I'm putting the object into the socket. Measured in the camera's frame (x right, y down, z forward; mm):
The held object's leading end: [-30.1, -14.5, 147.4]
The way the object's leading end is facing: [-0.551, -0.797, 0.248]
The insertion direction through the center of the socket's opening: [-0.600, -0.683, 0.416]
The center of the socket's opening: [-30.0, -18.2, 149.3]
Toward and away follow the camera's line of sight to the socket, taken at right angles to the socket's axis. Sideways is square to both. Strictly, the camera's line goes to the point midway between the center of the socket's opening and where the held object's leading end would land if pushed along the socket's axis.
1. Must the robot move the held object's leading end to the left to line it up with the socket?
No
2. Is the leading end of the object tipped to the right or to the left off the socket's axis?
Right
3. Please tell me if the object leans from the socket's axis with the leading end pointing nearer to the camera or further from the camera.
Nearer
